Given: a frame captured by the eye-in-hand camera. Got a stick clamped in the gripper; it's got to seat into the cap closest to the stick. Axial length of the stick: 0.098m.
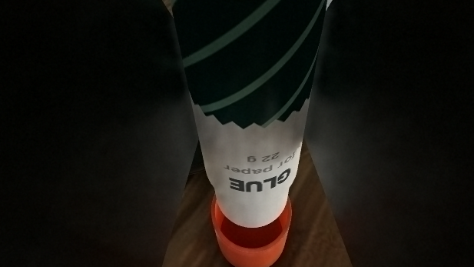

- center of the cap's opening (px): [251, 207]
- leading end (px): [251, 189]
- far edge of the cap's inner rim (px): [250, 173]
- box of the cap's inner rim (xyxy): [214, 173, 287, 248]
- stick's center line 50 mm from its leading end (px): [249, 84]
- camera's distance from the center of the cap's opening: 11.5 cm
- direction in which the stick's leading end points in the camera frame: [0.04, 0.73, 0.68]
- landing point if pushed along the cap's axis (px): [251, 196]
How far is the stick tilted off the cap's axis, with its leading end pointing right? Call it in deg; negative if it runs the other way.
0
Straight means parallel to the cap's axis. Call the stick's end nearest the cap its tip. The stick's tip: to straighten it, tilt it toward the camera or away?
Away, by 2°.
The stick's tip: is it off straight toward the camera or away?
Toward, by 2°.
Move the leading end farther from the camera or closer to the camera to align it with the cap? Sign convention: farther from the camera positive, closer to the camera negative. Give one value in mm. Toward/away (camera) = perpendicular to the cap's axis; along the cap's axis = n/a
-4
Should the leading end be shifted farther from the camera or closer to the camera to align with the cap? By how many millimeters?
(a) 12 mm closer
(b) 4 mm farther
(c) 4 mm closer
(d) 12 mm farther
c
